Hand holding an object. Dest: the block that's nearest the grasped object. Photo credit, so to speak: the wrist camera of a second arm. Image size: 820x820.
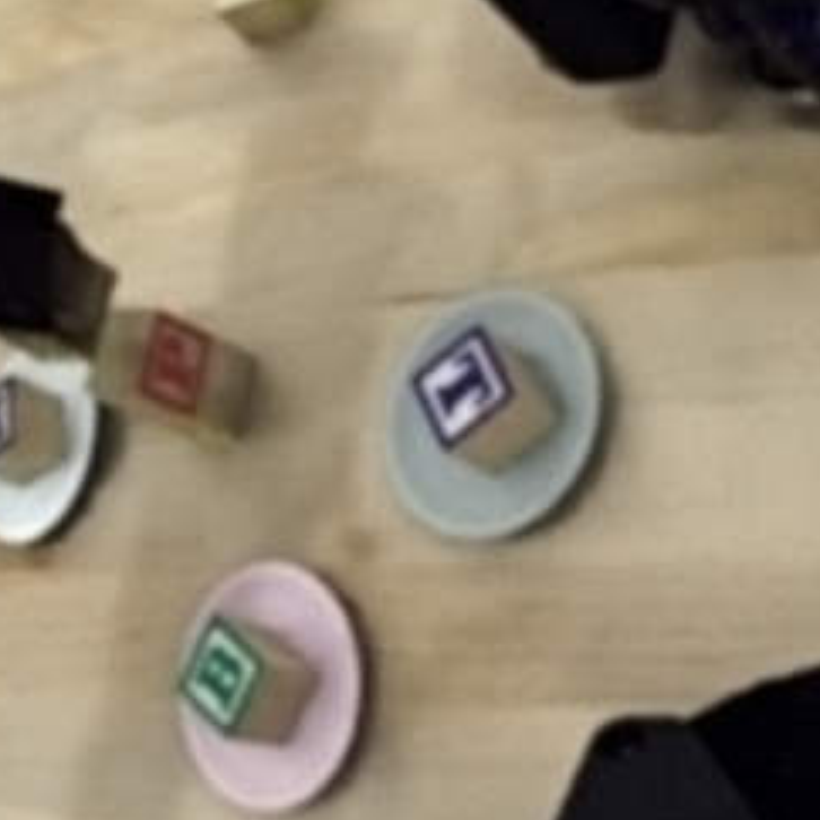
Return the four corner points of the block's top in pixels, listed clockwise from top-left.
(102, 307), (159, 307), (139, 393), (82, 391)
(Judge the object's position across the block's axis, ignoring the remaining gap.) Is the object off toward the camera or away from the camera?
away from the camera
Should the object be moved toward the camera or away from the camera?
toward the camera
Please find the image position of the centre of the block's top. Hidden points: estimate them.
(120, 349)
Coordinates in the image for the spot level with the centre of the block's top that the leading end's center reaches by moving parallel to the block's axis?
(118, 338)
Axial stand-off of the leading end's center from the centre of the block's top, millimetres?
19.1 mm
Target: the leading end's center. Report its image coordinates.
(80, 318)
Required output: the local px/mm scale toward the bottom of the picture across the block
3.1
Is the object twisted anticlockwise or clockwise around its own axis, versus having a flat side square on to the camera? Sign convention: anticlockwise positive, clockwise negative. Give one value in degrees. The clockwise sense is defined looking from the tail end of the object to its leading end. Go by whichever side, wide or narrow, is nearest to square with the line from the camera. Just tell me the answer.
+18
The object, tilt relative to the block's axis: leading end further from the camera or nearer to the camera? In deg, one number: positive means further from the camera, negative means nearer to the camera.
-3
